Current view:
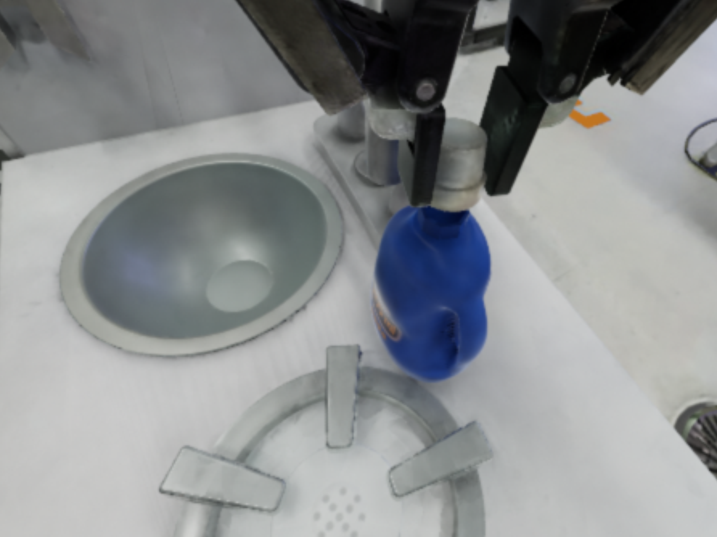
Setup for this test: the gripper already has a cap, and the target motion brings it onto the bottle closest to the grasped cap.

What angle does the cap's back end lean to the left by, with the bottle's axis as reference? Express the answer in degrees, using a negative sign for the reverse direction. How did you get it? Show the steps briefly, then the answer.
Bottom at [448, 188]
20 mm back along its center line: [457, 142]
If it were straight, that would be at [457, 145]
The difference has a component of 1.0 px to the left
At about 3.07 px/mm, that's 1.0 / 3.07 = 0.3 mm
Its back end leans asin(0.3 / 20) = 1° that way, so its bottom points to the right
Final answer: +1
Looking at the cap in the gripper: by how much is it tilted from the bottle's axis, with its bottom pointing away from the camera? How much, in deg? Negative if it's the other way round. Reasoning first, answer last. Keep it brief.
If it were straight, the cap would be seen about 46° from end-on
It's seen about 50° from end-on
Its back end leans 50 - 46 = 4° further from the camera, so its bottom points nearer to the camera
Final answer: -4
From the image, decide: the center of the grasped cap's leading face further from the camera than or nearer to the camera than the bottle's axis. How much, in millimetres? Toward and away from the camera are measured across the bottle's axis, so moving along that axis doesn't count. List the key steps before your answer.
Bottom at [448, 188], bottle at [444, 207]
Gap along the axis ≈ 10.8 mm
Pushed straight on, it lands at [444, 208]
Its miss has a component of 1.2 px nearer to the camera
Scale that way ≈ 1.89 px/mm
Offset = 1.2 / 1.89 = 0.6 mm
Final answer: nearer, 0.6 mm
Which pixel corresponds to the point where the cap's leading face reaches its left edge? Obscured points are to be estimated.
[414, 182]
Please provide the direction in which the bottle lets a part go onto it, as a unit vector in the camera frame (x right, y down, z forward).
[-0.13, 0.61, 0.78]
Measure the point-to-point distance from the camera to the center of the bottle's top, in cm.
15.1 cm
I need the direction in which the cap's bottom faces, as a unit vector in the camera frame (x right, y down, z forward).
[-0.13, 0.67, 0.73]
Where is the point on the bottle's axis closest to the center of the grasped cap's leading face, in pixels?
[448, 187]
